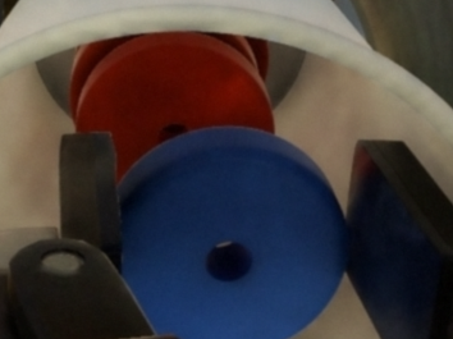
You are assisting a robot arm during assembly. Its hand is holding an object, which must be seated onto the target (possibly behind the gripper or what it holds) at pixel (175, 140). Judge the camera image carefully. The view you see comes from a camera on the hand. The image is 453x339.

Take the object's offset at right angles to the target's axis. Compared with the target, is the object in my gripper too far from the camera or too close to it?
It's too close to the camera.
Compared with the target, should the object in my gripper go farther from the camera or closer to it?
It should go farther from the camera.
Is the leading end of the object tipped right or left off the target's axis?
left
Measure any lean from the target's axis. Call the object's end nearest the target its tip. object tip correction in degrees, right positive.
4
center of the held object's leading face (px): (219, 227)
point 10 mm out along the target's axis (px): (176, 167)
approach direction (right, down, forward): [0.03, -0.40, 0.91]
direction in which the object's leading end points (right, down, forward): [-0.05, -0.39, 0.92]
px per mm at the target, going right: 5.4
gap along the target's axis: 31.4 mm
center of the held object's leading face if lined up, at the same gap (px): (180, 234)
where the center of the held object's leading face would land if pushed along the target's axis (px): (208, 134)
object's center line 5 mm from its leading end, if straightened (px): (221, 244)
